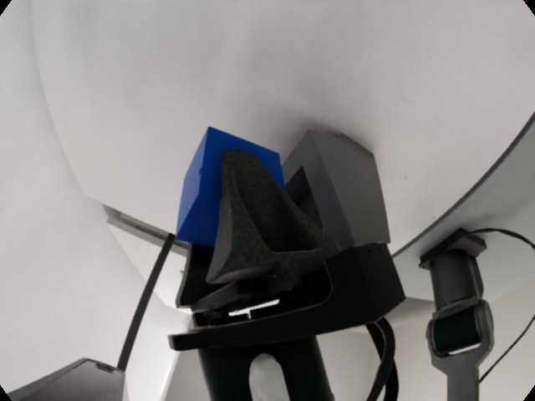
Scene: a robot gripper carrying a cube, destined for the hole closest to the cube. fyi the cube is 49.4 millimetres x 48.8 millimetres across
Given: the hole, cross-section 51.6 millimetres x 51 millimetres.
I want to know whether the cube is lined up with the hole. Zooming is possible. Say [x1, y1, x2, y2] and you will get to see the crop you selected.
[130, 100, 410, 380]
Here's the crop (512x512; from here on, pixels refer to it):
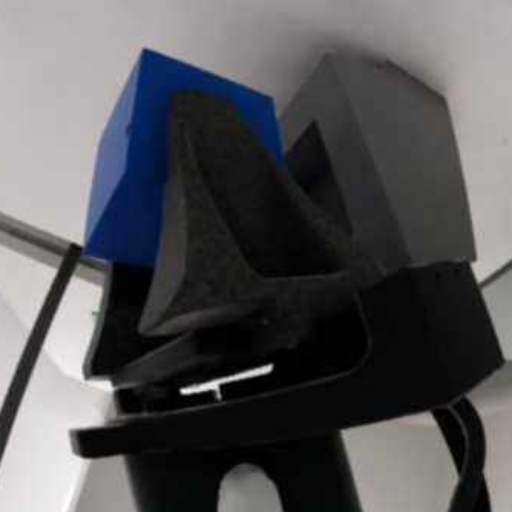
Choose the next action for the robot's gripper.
Swing the cube's tail end 10 deg toward the bottom of the picture and 3 deg away from the viewer, pivoting on its leading end. Shift the cube 0.004 m toward the bottom of the picture and 0.011 m away from the viewer. Then slide it straight in.
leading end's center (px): [244, 190]
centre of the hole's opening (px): [298, 205]
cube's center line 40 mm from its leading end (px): [136, 160]
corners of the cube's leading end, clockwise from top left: [274, 97], [296, 216], [215, 280], [210, 173]
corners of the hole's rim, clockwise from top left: [314, 118], [353, 233], [282, 285], [260, 185]
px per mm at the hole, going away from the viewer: 1.3
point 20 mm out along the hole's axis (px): [256, 202]
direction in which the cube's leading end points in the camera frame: [0.84, 0.25, 0.48]
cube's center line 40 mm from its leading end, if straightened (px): [132, 181]
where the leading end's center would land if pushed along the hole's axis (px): [315, 196]
